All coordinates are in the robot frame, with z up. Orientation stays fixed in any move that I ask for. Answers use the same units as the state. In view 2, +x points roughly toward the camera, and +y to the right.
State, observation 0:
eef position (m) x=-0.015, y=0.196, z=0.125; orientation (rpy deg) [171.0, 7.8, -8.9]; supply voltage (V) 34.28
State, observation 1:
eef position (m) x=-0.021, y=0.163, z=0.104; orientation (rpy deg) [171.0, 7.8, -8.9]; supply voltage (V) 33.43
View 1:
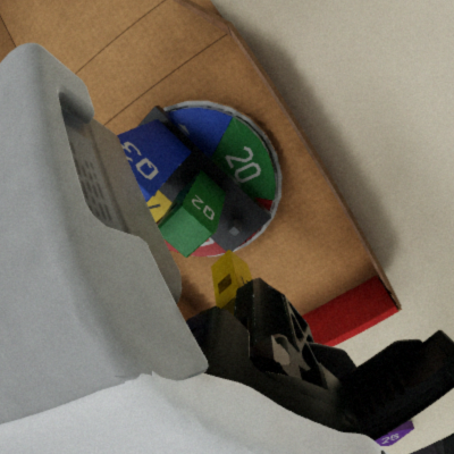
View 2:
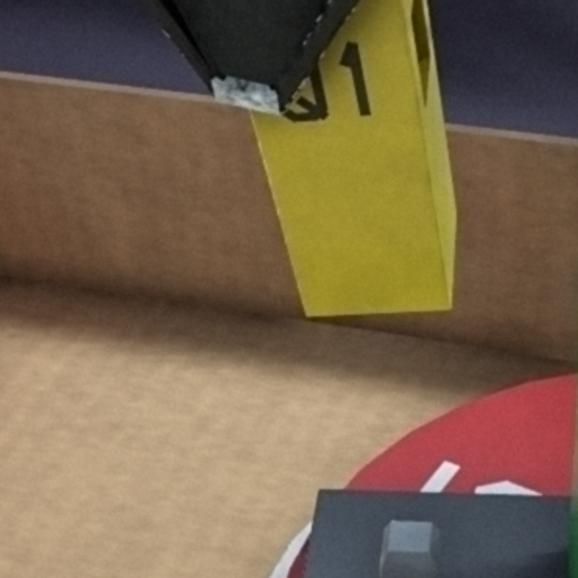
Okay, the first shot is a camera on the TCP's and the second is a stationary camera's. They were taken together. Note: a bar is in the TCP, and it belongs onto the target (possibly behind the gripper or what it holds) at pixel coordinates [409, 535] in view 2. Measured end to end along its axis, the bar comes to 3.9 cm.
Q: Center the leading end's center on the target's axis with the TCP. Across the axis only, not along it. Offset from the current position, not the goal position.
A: x=0.002, y=0.002, z=0.000
